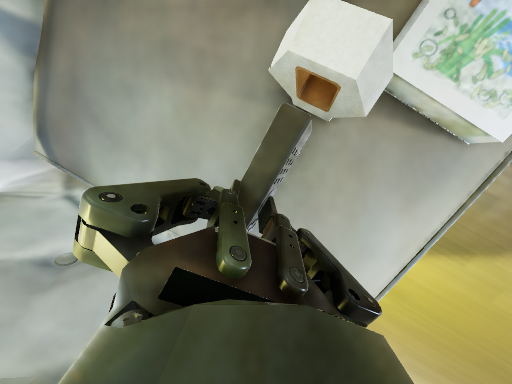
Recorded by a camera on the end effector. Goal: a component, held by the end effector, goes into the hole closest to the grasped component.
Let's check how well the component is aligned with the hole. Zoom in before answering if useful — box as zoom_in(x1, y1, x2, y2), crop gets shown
zoom_in(150, 20, 370, 240)
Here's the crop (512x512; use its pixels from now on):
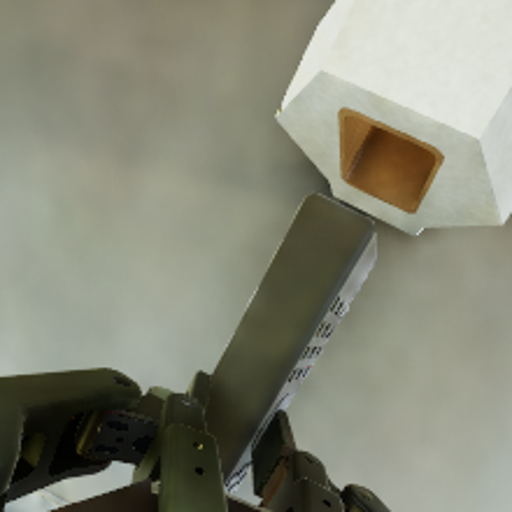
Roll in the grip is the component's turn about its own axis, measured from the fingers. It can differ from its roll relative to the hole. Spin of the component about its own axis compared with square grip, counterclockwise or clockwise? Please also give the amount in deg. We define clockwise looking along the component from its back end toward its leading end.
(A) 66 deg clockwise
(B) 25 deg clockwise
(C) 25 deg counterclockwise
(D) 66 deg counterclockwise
C
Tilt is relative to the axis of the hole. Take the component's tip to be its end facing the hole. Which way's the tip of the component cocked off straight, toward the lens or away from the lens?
Toward
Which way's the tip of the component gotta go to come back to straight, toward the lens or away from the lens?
Away
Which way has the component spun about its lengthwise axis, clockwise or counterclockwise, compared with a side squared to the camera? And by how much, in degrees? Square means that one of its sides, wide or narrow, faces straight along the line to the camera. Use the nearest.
13 deg counterclockwise
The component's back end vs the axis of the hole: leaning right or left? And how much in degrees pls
1 deg left
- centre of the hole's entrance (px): [382, 170]
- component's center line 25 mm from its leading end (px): [313, 286]
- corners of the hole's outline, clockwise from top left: [343, 111], [439, 154], [411, 212], [344, 180]
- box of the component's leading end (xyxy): [310, 186, 379, 252]
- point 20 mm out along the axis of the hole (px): [352, 224]
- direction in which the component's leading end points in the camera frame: [0.47, -0.83, -0.29]
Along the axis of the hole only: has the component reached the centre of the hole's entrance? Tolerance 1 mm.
no
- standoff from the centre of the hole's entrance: 20.1 mm
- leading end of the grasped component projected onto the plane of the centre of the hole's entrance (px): [379, 169]
